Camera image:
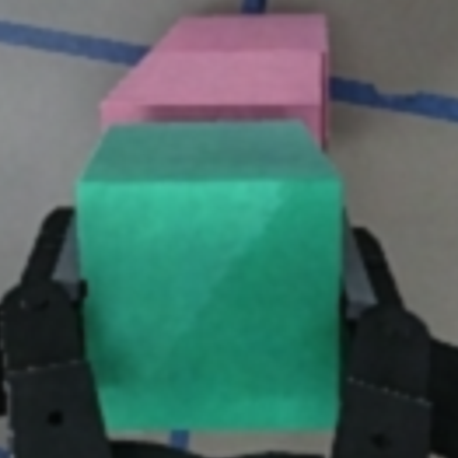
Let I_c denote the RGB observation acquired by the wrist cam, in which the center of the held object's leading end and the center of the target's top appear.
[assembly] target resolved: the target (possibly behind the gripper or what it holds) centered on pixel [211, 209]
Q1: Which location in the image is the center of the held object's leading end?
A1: (207, 218)
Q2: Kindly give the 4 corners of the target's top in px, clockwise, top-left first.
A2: (98, 102), (322, 104), (320, 312), (115, 299)
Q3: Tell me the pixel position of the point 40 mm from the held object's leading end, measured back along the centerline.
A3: (209, 288)
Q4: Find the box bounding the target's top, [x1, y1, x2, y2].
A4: [98, 102, 322, 312]
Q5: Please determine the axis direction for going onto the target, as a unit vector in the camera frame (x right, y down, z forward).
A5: [0.19, -0.30, 0.94]
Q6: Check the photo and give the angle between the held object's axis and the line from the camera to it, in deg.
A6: 20°
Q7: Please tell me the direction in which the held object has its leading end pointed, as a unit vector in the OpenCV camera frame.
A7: [0.04, -0.18, 0.98]
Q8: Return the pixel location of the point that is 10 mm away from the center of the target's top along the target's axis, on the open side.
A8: (205, 226)
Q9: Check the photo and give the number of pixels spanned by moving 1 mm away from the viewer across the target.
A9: 3.3
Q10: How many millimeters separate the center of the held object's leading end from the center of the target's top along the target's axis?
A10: 10.8 mm
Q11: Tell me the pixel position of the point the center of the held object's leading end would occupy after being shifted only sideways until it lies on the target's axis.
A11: (205, 228)
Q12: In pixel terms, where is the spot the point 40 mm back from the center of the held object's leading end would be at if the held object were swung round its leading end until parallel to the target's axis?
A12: (178, 309)
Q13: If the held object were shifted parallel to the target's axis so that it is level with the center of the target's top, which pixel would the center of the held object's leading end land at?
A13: (212, 199)
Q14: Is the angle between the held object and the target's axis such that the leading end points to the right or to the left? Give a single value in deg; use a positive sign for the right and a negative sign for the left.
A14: -7
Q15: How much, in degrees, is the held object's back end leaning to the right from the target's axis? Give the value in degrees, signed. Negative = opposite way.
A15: 7
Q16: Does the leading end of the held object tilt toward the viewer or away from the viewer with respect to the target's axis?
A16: away
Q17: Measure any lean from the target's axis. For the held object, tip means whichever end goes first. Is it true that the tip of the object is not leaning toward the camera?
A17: Yes
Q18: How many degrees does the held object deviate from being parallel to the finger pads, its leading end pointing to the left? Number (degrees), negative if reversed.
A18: 0
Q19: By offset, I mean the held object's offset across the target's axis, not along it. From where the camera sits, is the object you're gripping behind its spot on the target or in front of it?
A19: In front
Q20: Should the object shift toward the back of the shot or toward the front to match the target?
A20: Toward the back
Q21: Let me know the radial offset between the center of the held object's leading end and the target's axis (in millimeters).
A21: 2.9 mm
